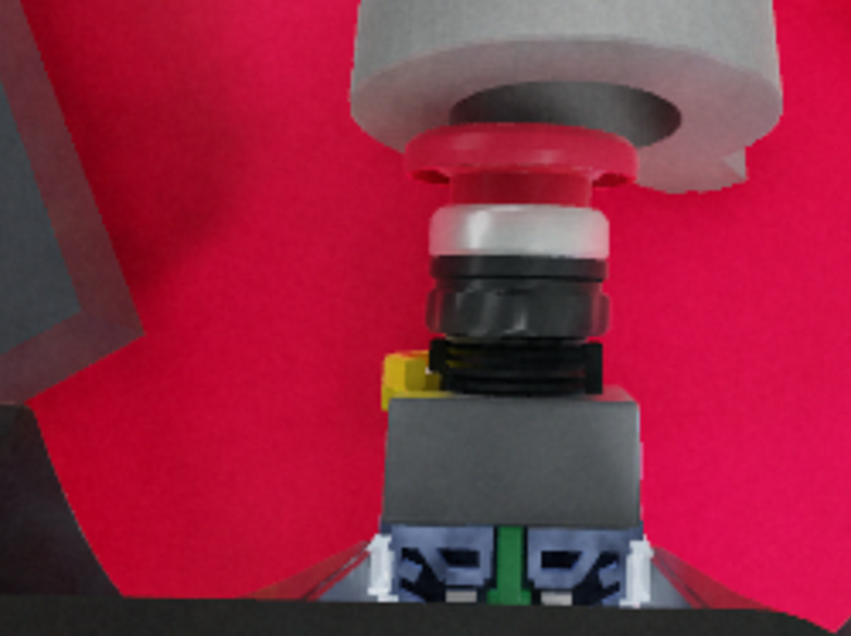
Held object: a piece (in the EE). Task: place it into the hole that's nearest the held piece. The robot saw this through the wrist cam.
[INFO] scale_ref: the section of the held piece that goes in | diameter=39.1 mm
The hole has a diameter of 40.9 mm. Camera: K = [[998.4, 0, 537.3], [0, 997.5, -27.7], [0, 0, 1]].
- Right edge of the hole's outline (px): x=681, y=123
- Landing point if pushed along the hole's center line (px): x=522, y=112
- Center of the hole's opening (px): x=564, y=122
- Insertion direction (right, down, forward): [0.01, -0.89, 0.46]
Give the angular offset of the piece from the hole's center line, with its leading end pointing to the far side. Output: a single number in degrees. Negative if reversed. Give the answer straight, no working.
-9
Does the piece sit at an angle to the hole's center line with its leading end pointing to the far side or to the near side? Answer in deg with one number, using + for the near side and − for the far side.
+9
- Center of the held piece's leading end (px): x=521, y=131
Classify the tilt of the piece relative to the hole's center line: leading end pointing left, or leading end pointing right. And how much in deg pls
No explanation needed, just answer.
0°
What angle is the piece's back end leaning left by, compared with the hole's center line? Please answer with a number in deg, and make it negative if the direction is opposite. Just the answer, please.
0
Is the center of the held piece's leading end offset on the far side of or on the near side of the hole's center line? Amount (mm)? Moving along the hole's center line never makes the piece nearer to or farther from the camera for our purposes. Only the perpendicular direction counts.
Near side, 5.0 mm
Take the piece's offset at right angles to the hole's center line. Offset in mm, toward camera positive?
5.0 mm
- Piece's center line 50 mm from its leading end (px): x=513, y=456
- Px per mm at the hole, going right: 5.7
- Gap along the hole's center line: 3.4 mm
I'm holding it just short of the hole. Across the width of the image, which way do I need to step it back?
To the right.
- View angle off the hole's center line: 71°
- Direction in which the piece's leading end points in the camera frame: [0.02, -0.95, 0.31]
